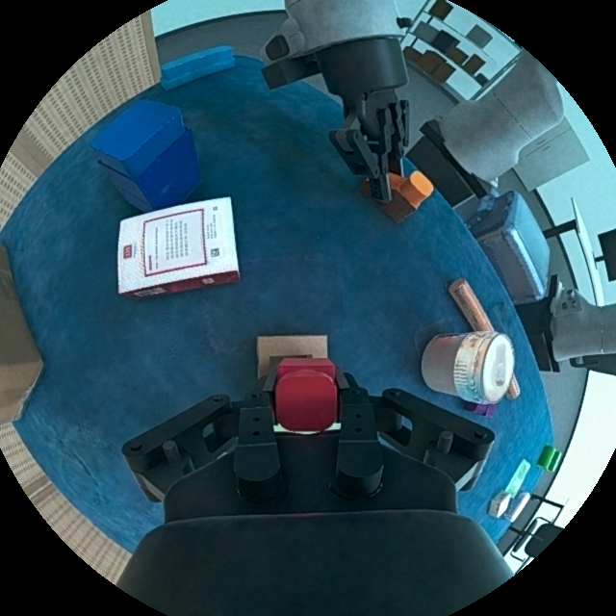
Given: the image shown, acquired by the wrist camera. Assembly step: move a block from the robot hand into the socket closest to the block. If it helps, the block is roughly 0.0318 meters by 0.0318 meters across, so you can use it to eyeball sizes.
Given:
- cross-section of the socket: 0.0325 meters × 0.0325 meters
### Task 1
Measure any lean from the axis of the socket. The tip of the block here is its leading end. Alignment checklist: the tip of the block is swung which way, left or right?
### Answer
right
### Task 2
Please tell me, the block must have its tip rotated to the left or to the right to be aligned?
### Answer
To the left.
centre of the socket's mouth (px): (291, 376)
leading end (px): (306, 380)
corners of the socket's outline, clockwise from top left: (269, 356), (312, 354), (313, 395), (271, 398)
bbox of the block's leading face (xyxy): [283, 357, 328, 401]
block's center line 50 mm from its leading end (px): (306, 399)
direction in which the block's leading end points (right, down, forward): [-0.01, 0.11, 0.99]
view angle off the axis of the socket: 14°
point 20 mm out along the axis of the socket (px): (296, 381)
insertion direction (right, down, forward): [-0.23, 0.11, 0.97]
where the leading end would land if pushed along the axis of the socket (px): (302, 377)
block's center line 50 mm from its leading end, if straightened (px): (327, 397)
